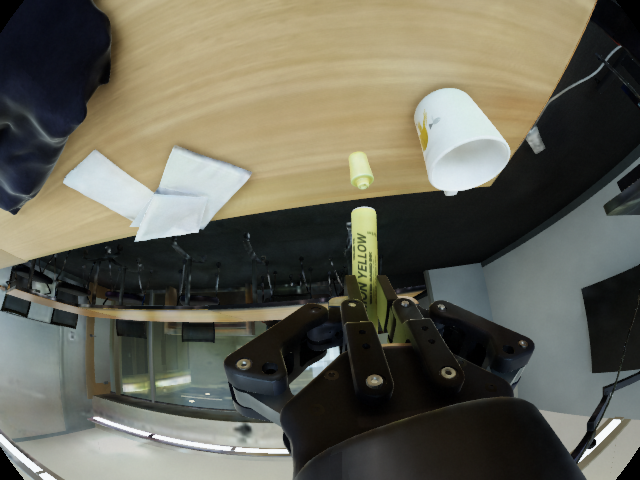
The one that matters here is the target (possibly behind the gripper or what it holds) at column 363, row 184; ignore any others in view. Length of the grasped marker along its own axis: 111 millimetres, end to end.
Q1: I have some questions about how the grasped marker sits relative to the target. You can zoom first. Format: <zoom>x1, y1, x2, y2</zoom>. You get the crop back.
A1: <zoom>320, 160, 420, 260</zoom>
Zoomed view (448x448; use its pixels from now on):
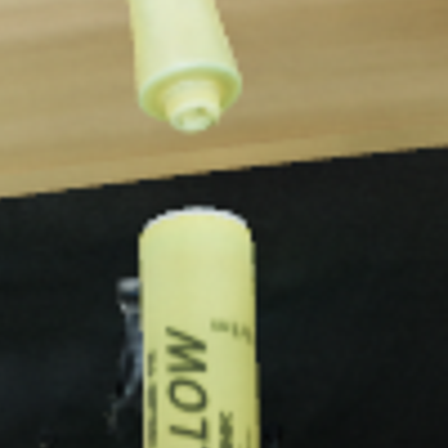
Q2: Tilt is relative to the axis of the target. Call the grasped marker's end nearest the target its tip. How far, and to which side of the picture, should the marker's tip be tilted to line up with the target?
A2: 7° to the left
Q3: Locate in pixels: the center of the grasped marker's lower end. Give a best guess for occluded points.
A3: [195, 231]
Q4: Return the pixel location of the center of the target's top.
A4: [193, 110]
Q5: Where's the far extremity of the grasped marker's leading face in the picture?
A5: [200, 254]
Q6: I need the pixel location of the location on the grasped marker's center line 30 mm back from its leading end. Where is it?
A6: [201, 405]
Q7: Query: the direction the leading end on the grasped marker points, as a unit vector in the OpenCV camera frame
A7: [0.03, -0.94, 0.34]
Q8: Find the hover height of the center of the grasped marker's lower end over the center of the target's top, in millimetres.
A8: 23.4 mm
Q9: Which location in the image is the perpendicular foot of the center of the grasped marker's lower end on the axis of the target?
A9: [217, 228]
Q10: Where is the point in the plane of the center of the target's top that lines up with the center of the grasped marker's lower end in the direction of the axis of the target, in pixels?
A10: [173, 114]
